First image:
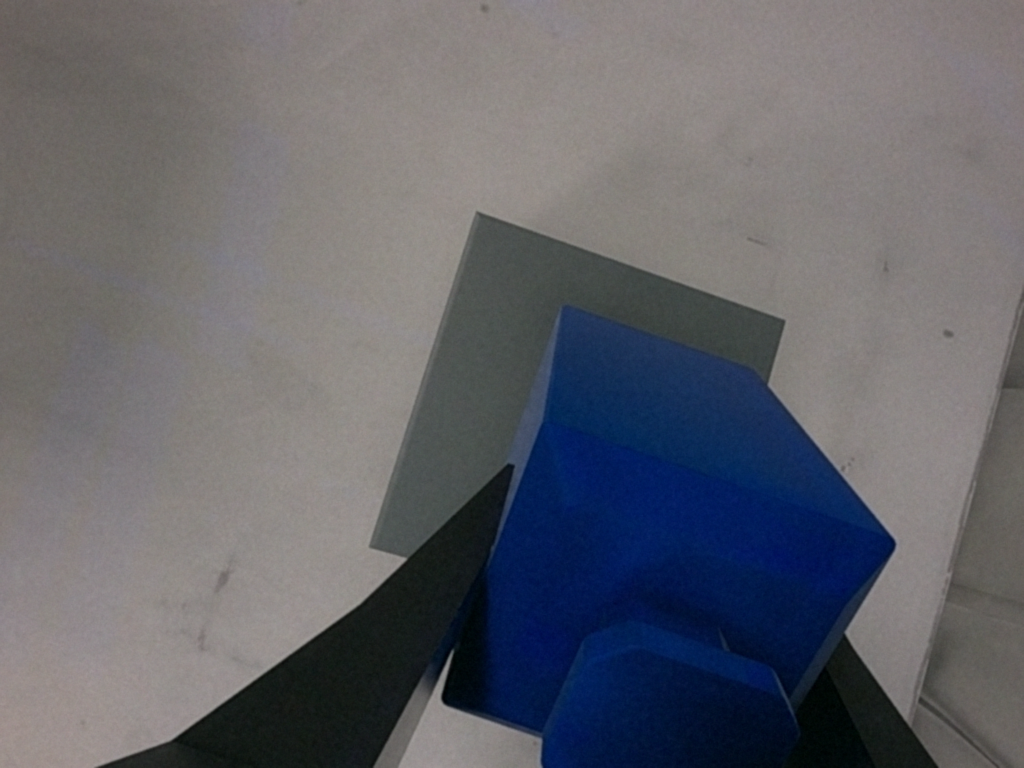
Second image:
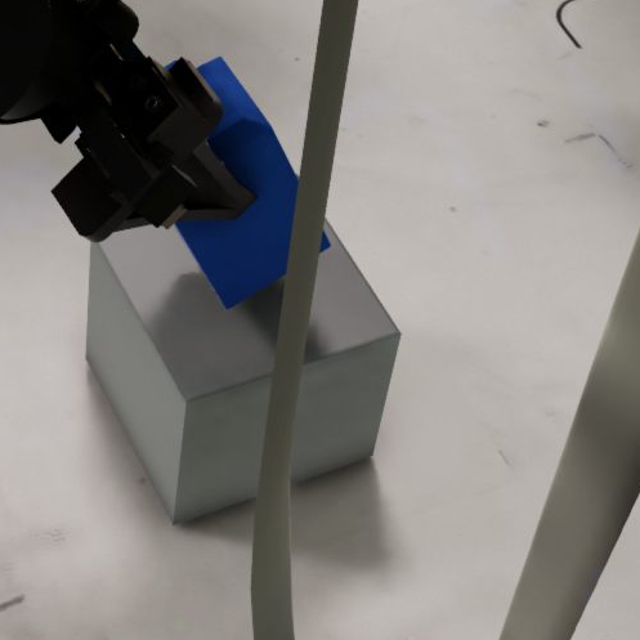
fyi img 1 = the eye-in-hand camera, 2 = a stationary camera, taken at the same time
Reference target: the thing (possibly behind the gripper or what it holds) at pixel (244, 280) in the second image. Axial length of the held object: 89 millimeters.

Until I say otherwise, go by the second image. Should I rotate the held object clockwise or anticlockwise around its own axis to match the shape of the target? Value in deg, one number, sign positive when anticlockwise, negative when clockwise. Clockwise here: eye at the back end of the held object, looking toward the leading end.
0
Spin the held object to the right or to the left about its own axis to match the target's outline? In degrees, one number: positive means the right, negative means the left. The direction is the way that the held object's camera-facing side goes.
0
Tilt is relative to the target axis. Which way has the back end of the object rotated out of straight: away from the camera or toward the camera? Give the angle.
Toward the camera, 6°
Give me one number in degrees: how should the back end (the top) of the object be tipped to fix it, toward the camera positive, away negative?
-6°
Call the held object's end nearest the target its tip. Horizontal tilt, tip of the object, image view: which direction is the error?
Right
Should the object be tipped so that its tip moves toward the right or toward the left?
Its tip should move toward the left.
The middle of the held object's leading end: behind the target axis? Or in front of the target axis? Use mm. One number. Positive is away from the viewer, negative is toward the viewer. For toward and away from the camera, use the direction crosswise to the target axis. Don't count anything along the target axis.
-0.4
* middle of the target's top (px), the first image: (588, 428)
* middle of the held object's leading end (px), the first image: (621, 428)
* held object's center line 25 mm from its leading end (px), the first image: (628, 476)
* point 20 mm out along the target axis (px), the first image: (610, 431)
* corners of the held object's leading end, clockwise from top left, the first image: (562, 302), (757, 369), (675, 541), (498, 481)
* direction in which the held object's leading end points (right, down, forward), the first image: [0.10, -0.31, 0.94]
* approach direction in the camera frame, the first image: [-0.14, 0.03, 0.99]
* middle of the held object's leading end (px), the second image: (254, 241)
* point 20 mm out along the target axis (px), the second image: (249, 246)
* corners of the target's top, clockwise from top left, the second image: (90, 229), (297, 171), (402, 332), (186, 402)
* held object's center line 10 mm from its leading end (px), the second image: (246, 225)
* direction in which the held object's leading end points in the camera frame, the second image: [0.29, 0.57, 0.76]
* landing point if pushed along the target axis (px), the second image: (249, 282)
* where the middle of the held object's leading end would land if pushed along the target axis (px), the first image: (594, 424)
